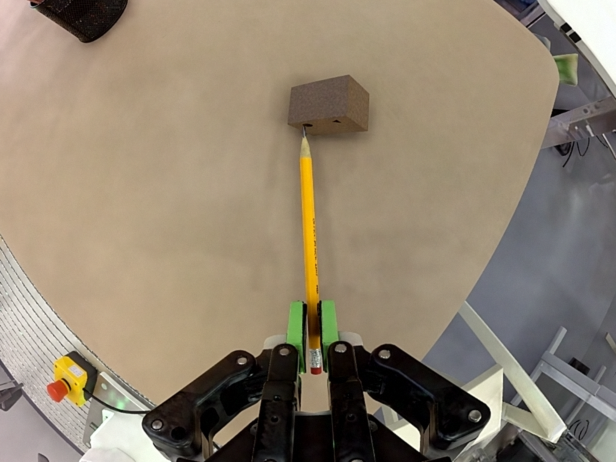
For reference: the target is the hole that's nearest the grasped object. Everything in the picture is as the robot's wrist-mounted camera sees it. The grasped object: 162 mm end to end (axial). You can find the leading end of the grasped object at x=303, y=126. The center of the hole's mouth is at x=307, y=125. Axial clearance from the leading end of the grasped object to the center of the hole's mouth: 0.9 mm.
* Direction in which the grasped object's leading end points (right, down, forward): [-0.05, -0.98, 0.18]
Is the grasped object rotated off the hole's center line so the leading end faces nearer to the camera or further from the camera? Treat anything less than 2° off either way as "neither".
Further
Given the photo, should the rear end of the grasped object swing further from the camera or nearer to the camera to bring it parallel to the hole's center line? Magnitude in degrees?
Further, 14°
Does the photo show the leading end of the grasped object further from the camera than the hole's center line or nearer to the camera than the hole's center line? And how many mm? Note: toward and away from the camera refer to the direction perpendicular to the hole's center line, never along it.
Hard to tell from this view: somewhere between 2 mm nearer and 8 mm further. A closer look or another angle would help.
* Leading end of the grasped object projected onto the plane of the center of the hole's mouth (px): x=304, y=124
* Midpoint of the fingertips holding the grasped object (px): x=313, y=315
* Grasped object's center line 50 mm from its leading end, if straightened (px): x=297, y=197
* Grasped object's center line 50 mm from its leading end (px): x=307, y=193
